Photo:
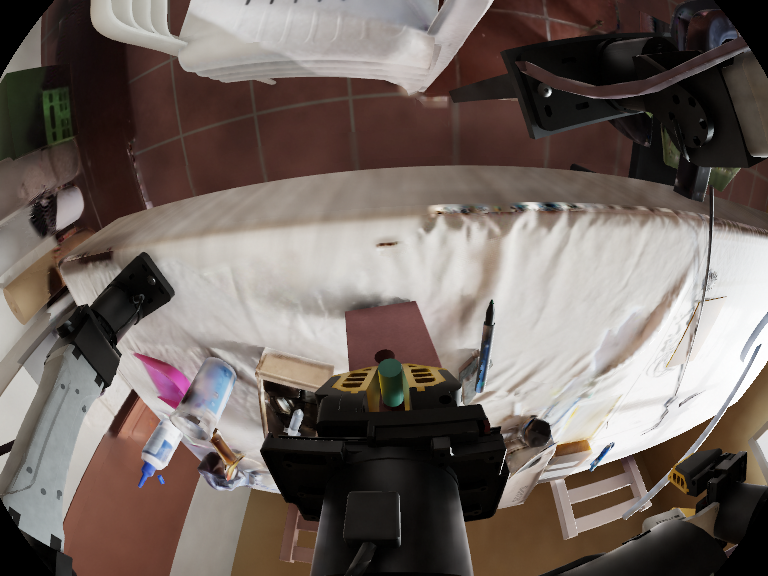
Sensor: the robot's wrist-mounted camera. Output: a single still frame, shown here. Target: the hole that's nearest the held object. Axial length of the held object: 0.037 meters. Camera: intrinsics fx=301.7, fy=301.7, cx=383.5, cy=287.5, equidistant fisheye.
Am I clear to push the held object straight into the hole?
Not yet. Swing the held object's tail end 4° further from the camera, pivoting on its leading end. Then slide it straight in.
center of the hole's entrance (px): [393, 400]
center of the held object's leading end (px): [393, 398]
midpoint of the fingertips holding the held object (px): [391, 373]
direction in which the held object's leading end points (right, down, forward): [0.07, 0.79, 0.61]
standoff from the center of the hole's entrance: 4.2 mm
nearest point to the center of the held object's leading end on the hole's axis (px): [393, 397]
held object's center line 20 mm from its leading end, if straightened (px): [391, 380]
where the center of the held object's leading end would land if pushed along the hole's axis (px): [393, 401]
